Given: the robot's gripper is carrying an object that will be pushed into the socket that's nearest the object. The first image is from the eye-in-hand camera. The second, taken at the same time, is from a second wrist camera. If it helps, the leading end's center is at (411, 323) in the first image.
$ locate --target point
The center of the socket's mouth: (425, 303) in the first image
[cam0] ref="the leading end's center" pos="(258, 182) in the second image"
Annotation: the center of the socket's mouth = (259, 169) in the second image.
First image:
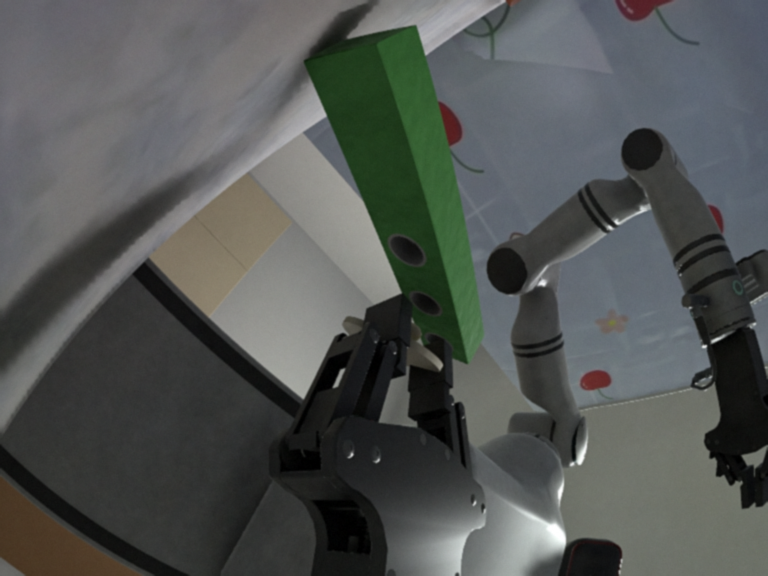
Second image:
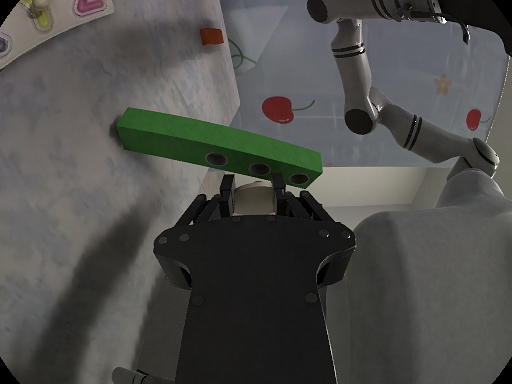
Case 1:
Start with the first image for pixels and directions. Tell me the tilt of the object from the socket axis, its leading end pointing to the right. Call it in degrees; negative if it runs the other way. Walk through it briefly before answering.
Leading end at (411, 323)
10 mm back along its center line: (401, 342)
If it were straight, that would be at (400, 341)
The difference has a component of 1.7 px to the right
At about 2.3 px/mm, that's 1.7 / 2.3 = 0.7 mm
Its tail end leans asin(0.7 / 10) = 4° that way, so its leading end points to the left
Answer: -4

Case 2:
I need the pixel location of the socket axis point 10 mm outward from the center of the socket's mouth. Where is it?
(414, 320)

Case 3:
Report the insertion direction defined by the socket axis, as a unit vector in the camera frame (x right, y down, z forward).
[0.54, -0.72, 0.43]

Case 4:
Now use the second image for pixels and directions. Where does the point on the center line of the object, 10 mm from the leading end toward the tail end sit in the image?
(259, 194)

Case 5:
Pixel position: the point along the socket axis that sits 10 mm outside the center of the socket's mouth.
(258, 180)

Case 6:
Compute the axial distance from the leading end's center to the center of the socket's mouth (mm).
12.1 mm

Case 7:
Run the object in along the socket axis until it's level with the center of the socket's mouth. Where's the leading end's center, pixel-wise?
(259, 169)

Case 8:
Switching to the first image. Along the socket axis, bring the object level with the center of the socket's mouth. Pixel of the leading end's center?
(425, 303)
